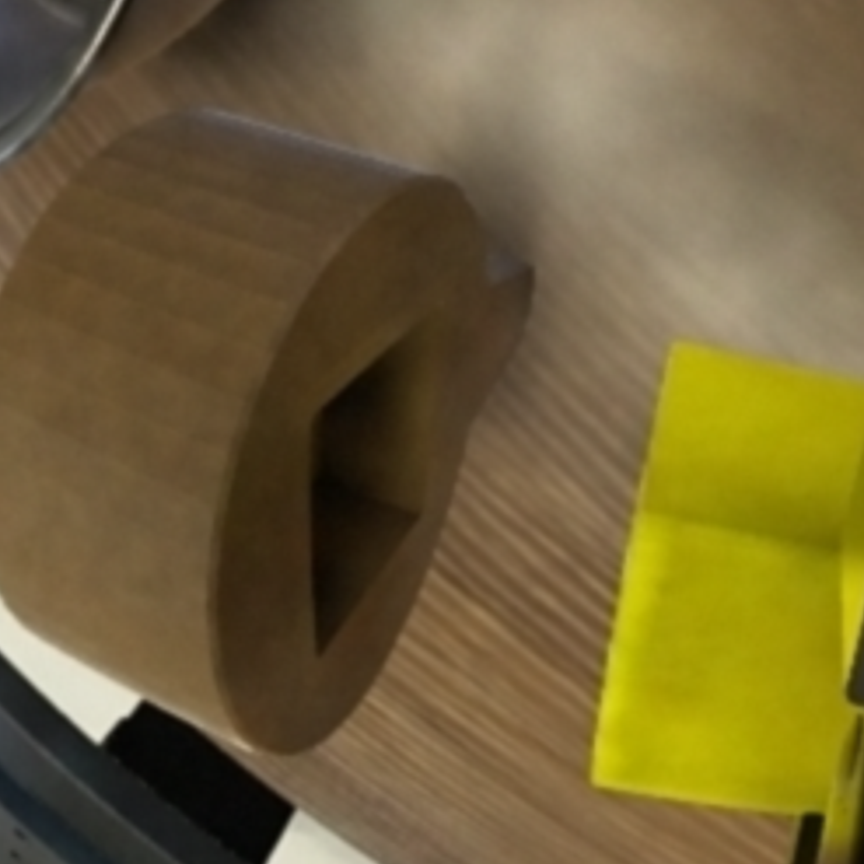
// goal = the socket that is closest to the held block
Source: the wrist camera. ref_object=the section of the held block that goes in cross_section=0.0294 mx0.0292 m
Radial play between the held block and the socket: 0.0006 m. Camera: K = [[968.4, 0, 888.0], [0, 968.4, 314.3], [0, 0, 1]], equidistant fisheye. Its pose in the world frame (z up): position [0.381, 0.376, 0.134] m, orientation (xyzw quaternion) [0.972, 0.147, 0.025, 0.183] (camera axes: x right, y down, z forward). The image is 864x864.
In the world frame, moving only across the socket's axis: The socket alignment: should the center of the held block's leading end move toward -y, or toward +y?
-y

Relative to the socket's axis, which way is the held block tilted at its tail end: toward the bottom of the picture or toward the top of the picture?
Up

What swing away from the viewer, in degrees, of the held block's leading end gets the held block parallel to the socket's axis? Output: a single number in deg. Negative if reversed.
5

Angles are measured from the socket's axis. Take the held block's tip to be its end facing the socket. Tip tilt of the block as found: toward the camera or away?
As found, the tip is tilted 5° toward the camera.

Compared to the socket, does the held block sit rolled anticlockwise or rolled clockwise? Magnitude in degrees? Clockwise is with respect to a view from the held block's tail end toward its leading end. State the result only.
0°

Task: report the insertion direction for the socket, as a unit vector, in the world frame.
[-1.00, 0.00, 0.00]

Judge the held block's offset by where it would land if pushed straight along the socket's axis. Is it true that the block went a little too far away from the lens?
No
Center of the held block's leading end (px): x=626, y=555
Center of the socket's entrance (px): x=376, y=474
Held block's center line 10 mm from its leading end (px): x=738, y=578
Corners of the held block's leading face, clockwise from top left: x=672, y=335, x=585, y=789, x=621, y=578, x=634, y=517
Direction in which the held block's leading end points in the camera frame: [-0.95, -0.23, -0.21]
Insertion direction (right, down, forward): [-0.96, -0.28, -0.10]

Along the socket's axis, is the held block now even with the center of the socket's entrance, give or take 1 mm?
No
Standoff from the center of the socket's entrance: 30.8 mm
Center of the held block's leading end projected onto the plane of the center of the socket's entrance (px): x=313, y=449
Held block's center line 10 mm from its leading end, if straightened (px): x=737, y=587
